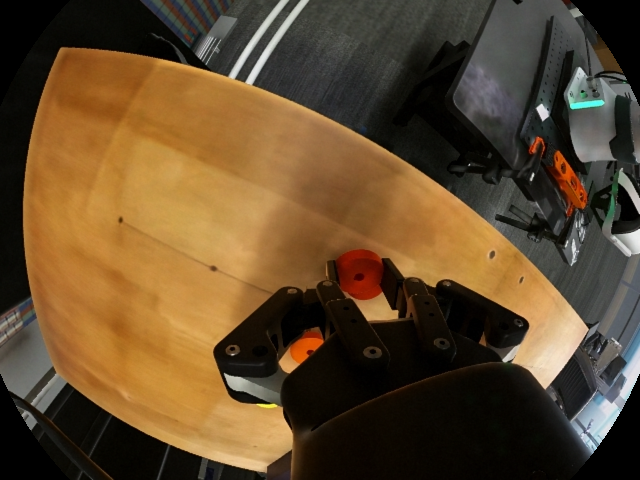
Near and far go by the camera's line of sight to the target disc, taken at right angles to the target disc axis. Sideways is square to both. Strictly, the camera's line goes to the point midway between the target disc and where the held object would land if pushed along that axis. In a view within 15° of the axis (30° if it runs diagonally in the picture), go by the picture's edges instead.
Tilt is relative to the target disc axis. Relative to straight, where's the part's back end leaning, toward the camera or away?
It's leaning away from the camera.
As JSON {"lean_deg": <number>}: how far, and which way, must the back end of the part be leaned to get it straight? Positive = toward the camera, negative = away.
{"lean_deg": 16.7}
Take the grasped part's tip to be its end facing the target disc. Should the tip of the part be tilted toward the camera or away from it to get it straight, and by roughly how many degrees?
Away from the camera, 16.7°
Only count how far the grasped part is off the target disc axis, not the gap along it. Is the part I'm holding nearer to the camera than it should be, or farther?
It's nearer than it should be.
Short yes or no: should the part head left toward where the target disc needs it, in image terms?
No
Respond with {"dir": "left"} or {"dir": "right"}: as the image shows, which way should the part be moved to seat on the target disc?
{"dir": "right"}
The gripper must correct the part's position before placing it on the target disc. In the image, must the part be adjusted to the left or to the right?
To the right
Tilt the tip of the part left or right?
Left
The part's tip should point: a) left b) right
a
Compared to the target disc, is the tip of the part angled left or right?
Right.
